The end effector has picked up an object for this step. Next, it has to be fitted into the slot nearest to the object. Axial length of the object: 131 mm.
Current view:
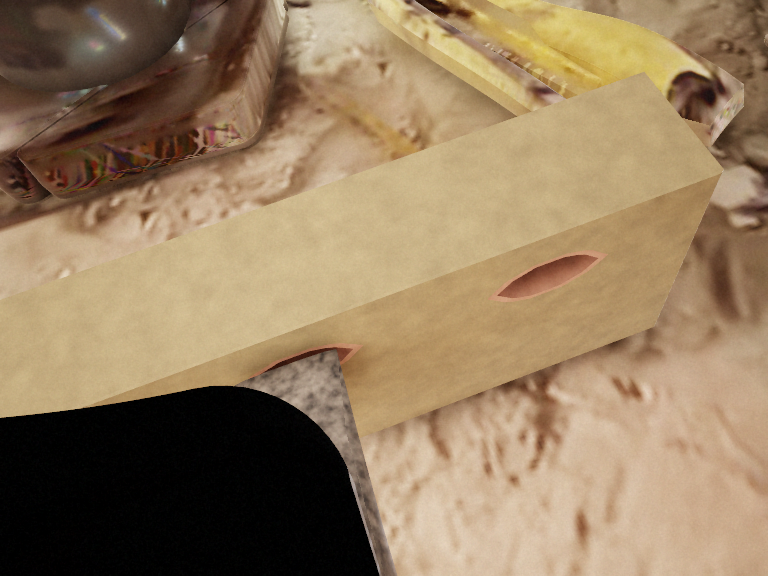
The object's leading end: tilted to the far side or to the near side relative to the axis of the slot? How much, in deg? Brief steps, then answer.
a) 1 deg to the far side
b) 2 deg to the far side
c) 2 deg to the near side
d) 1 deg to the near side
Leading end at (285, 367)
10 mm back along its center line: (295, 406)
If it were straight, that would be at (296, 407)
The difference has a component of 0.7 px to the near side
At about 1.94 px/mm, that's 0.7 / 1.94 = 0.4 mm
Its back end leans asin(0.4 / 10) = 2° that way, so its leading end points to the far side
=> b

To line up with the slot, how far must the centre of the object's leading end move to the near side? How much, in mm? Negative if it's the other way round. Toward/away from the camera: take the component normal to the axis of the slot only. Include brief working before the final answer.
Leading end at (285, 367), slot at (300, 368)
Gap along the axis ≈ 1.8 mm
Pushed straight in, it lands at (283, 360)
Its miss has a component of 12.8 px to the near side
Scale that way ≈ 2.06 px/mm
Offset = 12.8 / 2.06 = 6.2 mm
=> -6.2
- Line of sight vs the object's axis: 60 deg
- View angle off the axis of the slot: 63 deg
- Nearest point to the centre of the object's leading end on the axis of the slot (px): (302, 375)
